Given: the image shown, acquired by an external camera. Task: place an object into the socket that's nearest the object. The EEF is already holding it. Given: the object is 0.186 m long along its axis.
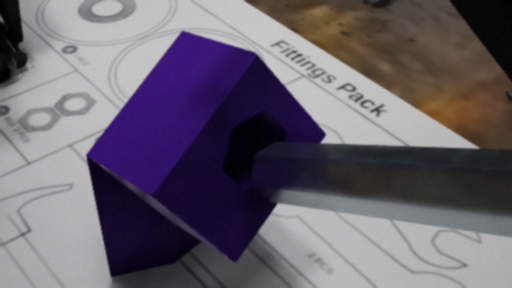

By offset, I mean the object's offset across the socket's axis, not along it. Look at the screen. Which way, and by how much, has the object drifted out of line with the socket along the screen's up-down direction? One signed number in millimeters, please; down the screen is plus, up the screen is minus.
+3.5 mm
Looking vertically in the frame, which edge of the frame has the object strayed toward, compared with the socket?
The bottom edge
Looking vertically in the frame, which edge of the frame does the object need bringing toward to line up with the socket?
The top edge
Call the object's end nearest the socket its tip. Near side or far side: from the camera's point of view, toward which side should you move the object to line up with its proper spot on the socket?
Near side
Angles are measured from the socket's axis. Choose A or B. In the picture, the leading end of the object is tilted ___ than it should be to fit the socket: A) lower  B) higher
A
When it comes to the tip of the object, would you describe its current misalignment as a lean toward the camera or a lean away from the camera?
Away
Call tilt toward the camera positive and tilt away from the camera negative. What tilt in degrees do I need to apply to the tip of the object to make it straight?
+10°
